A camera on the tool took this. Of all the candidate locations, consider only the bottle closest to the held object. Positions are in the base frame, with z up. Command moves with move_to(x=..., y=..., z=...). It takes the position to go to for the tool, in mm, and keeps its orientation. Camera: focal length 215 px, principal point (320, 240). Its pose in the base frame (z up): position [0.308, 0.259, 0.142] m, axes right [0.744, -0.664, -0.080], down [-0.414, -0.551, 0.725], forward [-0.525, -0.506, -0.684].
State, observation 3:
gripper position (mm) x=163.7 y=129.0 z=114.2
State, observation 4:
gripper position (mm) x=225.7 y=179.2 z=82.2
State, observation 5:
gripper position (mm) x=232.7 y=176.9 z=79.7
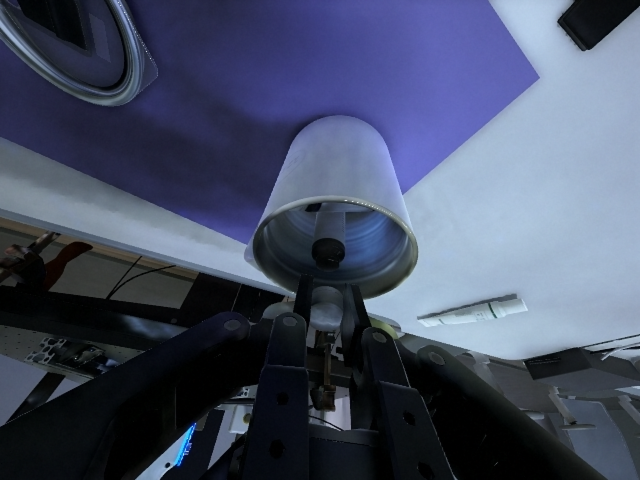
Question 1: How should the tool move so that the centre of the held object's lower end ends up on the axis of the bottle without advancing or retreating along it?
move_to(x=231.3, y=175.8, z=79.7)

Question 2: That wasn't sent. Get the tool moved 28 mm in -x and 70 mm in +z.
move_to(x=204.7, y=176.9, z=149.7)

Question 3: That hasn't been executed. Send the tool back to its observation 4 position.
move_to(x=225.7, y=179.2, z=82.2)
